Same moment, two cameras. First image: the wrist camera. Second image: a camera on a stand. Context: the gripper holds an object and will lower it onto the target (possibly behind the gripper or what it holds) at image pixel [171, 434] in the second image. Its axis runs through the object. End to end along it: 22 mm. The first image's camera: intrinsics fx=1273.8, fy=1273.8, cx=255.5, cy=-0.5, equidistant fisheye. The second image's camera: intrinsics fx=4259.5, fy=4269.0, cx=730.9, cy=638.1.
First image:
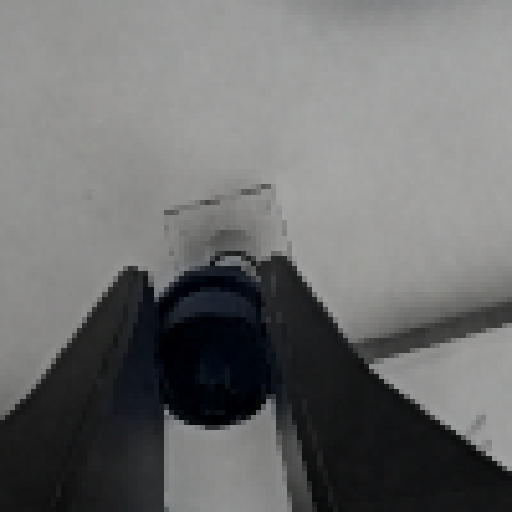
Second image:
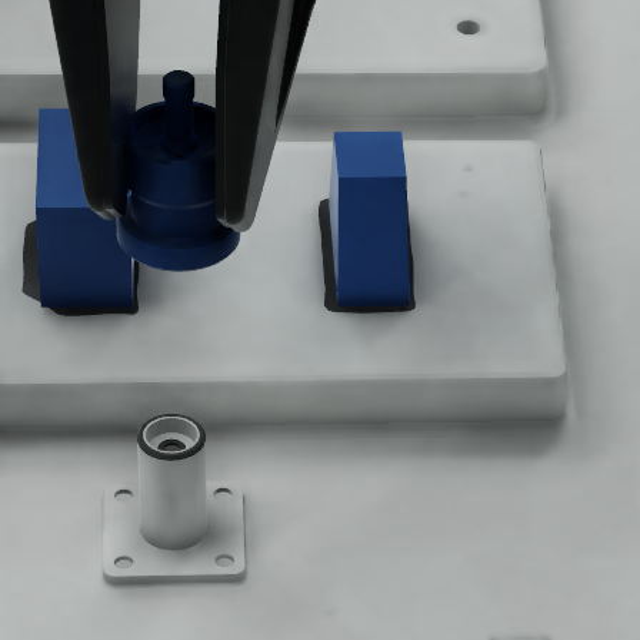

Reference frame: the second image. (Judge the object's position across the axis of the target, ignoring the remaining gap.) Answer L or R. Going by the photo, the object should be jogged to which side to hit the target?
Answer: L
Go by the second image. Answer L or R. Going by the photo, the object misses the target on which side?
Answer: R
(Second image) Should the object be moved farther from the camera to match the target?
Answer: Yes
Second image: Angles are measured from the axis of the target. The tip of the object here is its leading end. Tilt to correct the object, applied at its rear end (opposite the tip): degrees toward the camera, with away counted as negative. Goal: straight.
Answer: 3.5°
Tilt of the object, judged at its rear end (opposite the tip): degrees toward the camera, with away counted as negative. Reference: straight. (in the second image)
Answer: -3.5°
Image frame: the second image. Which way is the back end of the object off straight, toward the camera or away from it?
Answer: Away from the camera, by 3.5°.
